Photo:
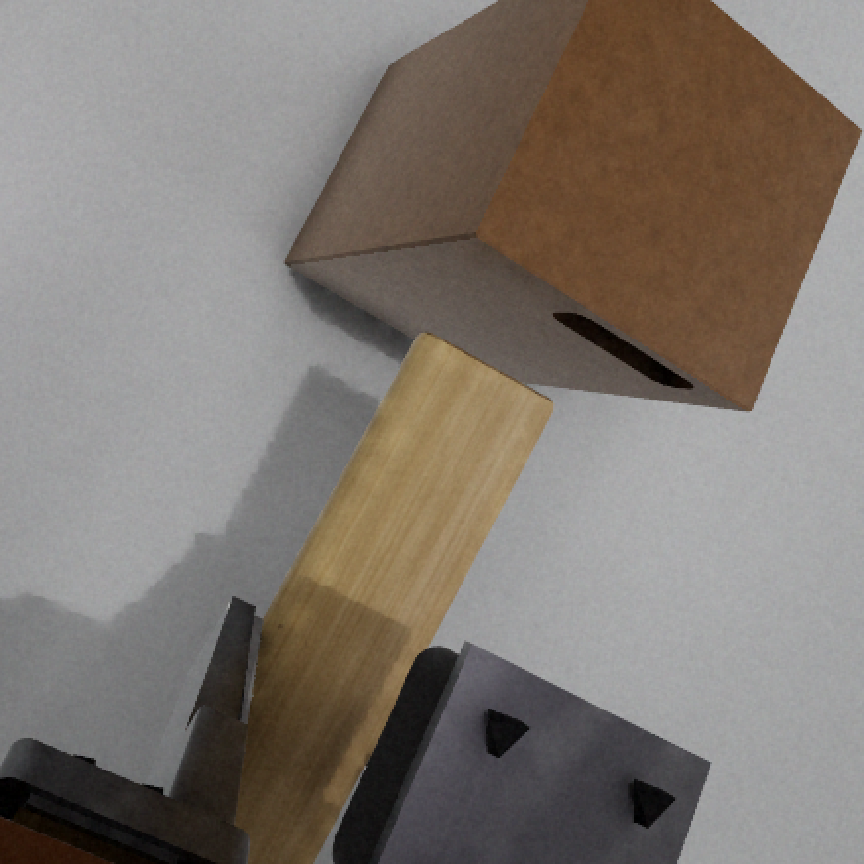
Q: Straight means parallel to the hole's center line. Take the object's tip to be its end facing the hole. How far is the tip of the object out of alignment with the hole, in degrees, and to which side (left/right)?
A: 4 degrees, right
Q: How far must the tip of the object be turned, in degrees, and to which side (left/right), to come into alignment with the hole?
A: 4 degrees, left
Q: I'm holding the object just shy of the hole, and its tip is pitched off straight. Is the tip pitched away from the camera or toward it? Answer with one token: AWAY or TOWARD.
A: TOWARD
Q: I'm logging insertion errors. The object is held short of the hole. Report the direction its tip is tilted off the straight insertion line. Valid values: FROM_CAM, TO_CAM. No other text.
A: TO_CAM
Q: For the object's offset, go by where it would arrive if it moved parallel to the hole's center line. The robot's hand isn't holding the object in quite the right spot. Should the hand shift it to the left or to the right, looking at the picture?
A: It should shift it to the right.
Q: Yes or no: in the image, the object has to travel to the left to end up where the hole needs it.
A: No
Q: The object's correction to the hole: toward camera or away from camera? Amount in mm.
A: Away from camera, 2.4 mm.
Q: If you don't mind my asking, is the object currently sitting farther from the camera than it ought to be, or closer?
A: closer
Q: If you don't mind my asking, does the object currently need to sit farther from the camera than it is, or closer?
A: farther
